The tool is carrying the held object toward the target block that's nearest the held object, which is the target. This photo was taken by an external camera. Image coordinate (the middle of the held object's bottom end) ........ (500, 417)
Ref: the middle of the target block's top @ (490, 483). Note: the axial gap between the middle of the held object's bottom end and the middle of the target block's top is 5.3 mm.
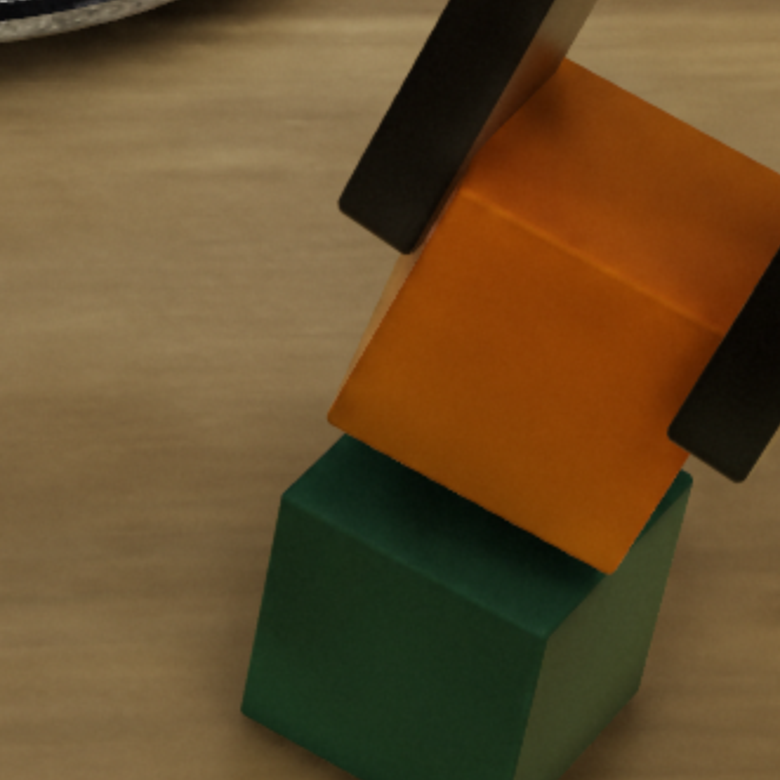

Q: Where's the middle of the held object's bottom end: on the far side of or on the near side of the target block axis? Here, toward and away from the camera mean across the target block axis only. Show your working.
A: Leading end at (500, 417), target block at (490, 483)
Gap along the axis ≈ 5.3 mm
Pushed straight on, it lands at (489, 465)
Its miss has a component of 17.6 px to the far side
Scale that way ≈ 7.97 px/mm
Offset = 17.6 / 7.97 = 2.2 mm
Answer: far side
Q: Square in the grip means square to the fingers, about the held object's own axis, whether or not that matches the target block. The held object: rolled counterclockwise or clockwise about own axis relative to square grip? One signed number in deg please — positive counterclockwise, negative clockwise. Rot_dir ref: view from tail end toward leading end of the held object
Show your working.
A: Across its leading end, its midline runs from (359, 341) to (640, 493)
Square in the fingers, that would run from (369, 327) to (632, 509)
So it's rolled about 11° counterclockwise
Answer: 11
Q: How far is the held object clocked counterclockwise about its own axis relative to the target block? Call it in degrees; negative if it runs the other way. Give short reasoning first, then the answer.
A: Across its leading end, its midline runs from (359, 341) to (640, 493)
Matched to the target block, that would run from (374, 321) to (626, 514)
So it's rolled about 16° counterclockwise
Answer: 16
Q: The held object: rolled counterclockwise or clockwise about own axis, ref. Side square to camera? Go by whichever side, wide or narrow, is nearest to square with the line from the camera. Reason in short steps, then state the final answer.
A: Across its leading end, its midline runs from (359, 341) to (640, 493)
Square to the camera, that would run from (363, 334) to (637, 501)
So it's rolled about 5° counterclockwise
Answer: counterclockwise
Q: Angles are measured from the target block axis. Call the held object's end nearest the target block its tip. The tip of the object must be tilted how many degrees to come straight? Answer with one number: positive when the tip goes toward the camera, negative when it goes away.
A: -6°
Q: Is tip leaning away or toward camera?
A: toward
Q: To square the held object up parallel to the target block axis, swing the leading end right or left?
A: right
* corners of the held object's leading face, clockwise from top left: (394, 262), (669, 411), (610, 580), (321, 423)
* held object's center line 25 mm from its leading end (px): (637, 192)
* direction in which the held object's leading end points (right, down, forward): [-0.41, 0.72, 0.56]
